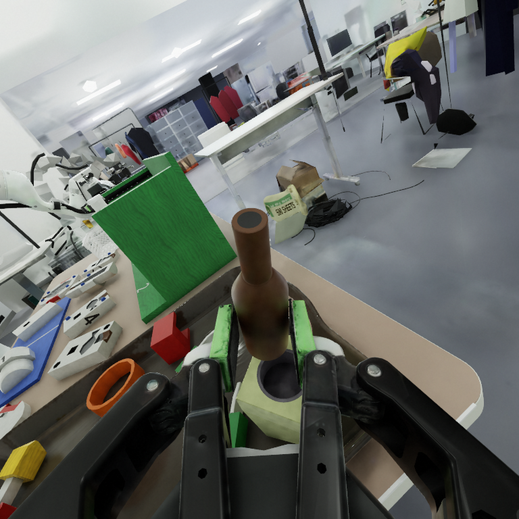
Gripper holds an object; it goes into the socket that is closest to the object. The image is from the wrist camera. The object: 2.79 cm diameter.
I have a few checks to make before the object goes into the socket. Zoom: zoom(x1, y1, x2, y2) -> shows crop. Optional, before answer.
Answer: zoom(140, 180, 410, 450)
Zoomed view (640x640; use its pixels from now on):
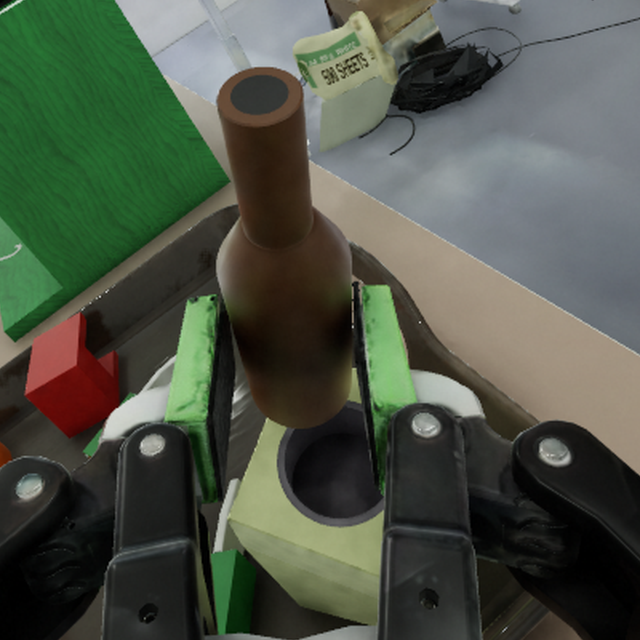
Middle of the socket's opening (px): (338, 459)
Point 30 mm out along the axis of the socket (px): (332, 415)
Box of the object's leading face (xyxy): [249, 331, 352, 429]
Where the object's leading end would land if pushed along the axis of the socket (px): (308, 413)
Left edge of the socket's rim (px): (284, 469)
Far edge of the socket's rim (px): (328, 407)
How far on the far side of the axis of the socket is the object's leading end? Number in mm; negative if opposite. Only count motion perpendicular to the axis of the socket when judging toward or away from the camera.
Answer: 14.9
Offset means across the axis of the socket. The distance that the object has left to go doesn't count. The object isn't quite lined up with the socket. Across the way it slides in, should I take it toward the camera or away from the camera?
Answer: toward
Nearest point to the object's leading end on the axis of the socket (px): (333, 426)
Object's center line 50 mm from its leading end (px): (286, 280)
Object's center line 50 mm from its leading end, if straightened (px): (278, 273)
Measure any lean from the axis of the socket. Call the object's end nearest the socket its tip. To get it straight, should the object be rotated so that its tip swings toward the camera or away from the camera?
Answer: Toward the camera
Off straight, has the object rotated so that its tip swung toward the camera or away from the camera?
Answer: Away from the camera
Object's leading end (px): (300, 377)
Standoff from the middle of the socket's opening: 23.5 mm
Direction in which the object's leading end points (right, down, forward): [0.08, 0.64, 0.77]
